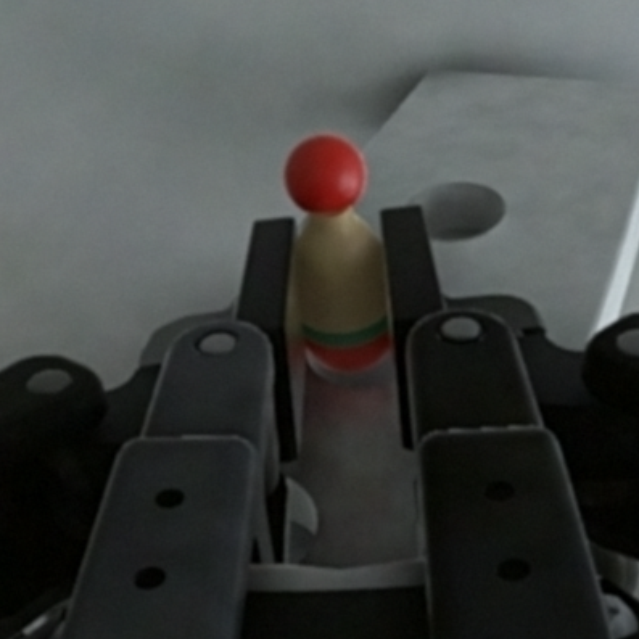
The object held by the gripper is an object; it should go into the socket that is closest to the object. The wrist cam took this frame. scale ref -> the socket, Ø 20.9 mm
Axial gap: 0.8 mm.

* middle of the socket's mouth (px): (368, 342)
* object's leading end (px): (352, 348)
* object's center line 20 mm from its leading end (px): (336, 253)
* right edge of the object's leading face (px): (391, 342)
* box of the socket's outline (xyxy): [306, 302, 432, 387]
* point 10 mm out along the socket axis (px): (361, 297)
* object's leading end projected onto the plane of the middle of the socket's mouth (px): (352, 352)

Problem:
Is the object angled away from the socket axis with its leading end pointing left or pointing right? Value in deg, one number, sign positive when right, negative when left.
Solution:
0

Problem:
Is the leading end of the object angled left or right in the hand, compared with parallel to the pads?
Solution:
right

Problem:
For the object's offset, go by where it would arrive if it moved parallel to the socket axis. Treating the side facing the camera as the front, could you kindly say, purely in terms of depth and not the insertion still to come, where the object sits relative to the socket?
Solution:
In front of it

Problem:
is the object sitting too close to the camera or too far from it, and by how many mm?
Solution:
too close to the camera, 2 mm
